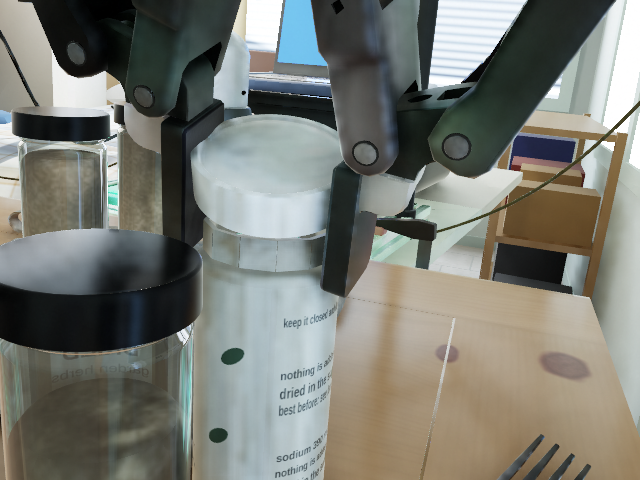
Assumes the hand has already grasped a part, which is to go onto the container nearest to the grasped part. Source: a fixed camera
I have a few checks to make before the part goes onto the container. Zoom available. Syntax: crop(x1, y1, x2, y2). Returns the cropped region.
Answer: crop(200, 60, 480, 340)
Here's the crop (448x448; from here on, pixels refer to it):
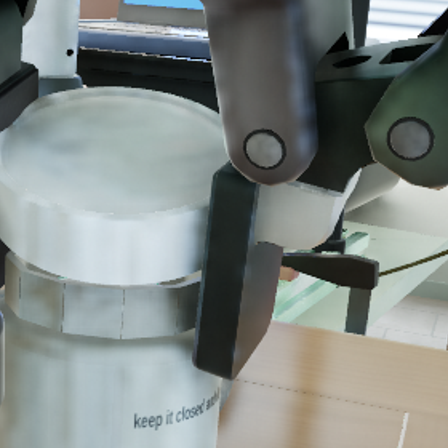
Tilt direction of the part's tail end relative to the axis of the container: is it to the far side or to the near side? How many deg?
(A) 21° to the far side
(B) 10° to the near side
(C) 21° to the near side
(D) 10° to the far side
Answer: C
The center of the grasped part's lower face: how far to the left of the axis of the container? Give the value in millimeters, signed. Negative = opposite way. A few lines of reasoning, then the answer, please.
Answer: Lower end at [118, 209], container at [113, 258]
Gap along the axis ≈ 9.7 mm
Pushed straight on, it lands at [115, 265]
Its miss has a component of 1.8 px right
Scale that way ≈ 5.93 px/mm
Offset = 1.8 / 5.93 = 0.3 mm
=> -0.3
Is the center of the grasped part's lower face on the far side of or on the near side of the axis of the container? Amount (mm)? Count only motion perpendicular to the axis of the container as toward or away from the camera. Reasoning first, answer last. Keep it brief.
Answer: Lower end at [118, 209], container at [113, 258]
Gap along the axis ≈ 9.7 mm
Pushed straight on, it lands at [115, 265]
Its miss has a component of 6.9 px to the near side
Scale that way ≈ 1.56 px/mm
Offset = 6.9 / 1.56 = 4.4 mm
=> Near side, 4.4 mm
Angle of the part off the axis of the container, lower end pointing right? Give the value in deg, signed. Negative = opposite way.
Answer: 2
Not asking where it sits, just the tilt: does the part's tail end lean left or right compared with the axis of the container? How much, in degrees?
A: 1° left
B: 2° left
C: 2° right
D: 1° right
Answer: B
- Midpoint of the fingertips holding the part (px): [108, 311]
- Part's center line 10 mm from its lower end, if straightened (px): [122, 148]
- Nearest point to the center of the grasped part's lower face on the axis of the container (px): [117, 203]
